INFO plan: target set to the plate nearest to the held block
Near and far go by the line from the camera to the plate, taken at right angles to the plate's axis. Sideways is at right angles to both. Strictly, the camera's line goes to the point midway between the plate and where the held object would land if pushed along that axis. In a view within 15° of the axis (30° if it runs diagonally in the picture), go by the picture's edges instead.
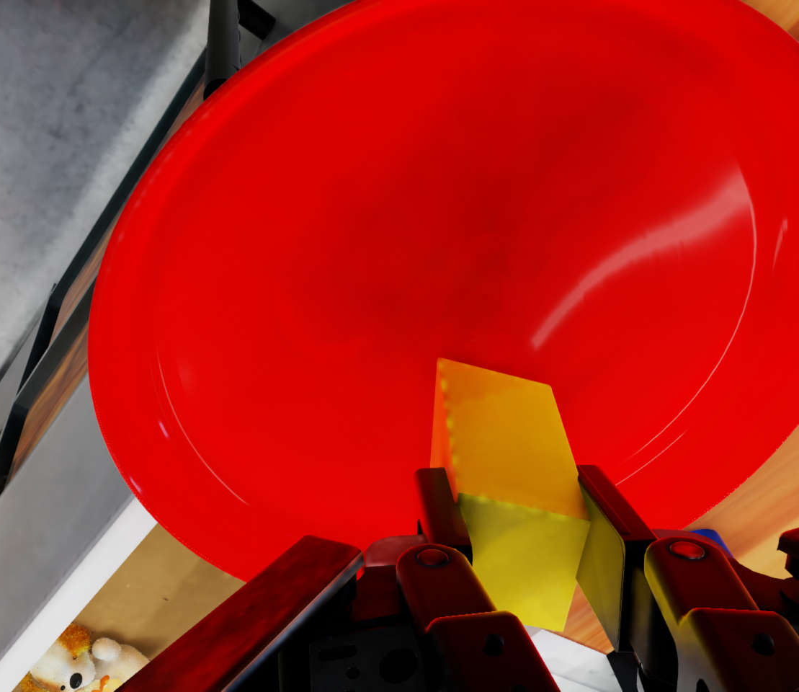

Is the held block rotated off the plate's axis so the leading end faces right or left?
Right
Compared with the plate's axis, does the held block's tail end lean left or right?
Left
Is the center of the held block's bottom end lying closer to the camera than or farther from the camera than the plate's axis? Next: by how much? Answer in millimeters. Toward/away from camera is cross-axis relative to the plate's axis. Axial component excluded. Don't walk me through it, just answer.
Farther, 12 mm
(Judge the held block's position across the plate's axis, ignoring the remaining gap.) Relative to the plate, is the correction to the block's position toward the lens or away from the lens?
Toward the lens
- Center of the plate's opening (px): [486, 382]
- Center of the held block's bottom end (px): [487, 430]
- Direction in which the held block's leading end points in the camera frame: [0.01, -0.62, 0.78]
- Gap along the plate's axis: 3 mm
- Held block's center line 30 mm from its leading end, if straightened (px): [525, 525]
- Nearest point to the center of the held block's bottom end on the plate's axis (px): [489, 389]
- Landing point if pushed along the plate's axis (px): [484, 423]
